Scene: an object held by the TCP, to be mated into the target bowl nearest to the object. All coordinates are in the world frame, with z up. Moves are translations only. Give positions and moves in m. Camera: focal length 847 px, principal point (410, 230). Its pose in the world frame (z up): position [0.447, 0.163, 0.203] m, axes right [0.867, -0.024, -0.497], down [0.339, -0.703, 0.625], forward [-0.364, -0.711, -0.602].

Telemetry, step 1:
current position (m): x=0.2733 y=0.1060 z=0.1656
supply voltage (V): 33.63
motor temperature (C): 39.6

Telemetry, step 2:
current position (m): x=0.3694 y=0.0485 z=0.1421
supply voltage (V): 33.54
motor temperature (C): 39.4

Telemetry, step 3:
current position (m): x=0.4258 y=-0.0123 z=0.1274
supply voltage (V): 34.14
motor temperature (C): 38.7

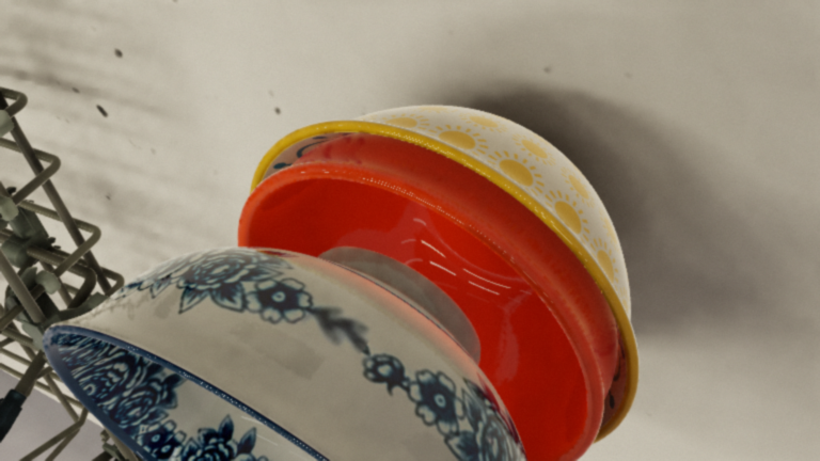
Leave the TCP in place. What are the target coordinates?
x=0.4258 y=-0.0123 z=0.1274
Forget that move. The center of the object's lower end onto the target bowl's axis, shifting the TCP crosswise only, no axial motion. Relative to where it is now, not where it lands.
x=-0.0024 y=-0.0179 z=0.0000
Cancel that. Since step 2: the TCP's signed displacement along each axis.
x=0.0564 y=-0.0608 z=-0.0147
